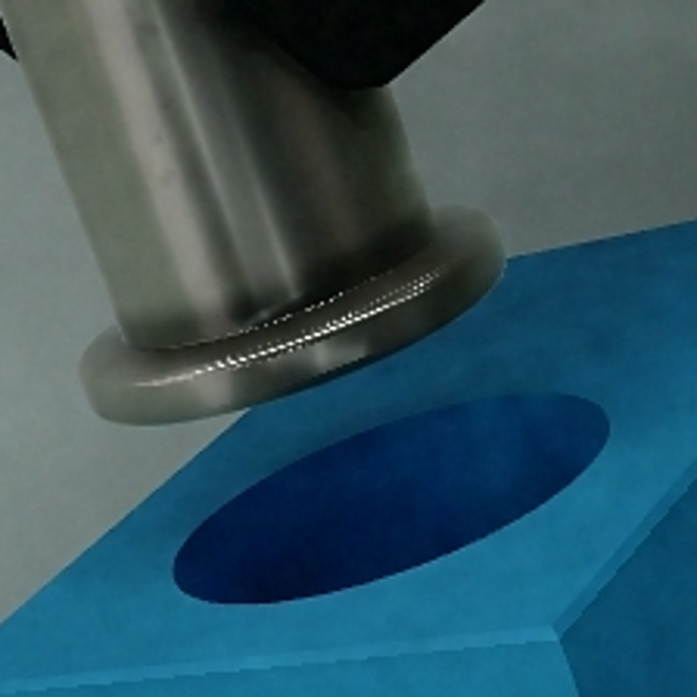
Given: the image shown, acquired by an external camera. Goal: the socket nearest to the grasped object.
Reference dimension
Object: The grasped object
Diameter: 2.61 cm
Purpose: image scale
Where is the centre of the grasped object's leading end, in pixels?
(298, 338)
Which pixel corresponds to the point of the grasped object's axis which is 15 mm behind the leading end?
(213, 98)
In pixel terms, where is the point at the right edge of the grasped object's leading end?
(507, 261)
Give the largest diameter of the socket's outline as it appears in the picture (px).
463 px
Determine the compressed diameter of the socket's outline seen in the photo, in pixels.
144 px
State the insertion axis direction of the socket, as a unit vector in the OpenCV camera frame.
[0.37, 0.87, 0.33]
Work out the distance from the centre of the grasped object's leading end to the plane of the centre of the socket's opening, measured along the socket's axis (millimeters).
11 mm
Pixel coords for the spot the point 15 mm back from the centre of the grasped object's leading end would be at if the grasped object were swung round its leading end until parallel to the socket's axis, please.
(209, 100)
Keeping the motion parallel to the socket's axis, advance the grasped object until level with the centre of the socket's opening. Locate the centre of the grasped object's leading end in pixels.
(361, 508)
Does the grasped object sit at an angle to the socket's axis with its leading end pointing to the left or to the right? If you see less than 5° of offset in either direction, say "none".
none
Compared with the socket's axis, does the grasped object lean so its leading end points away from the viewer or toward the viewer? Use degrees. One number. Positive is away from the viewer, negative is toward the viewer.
-1.0
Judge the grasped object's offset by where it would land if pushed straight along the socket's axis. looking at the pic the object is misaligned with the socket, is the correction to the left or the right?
to the right
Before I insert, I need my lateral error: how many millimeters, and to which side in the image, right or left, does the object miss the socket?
2 mm, left
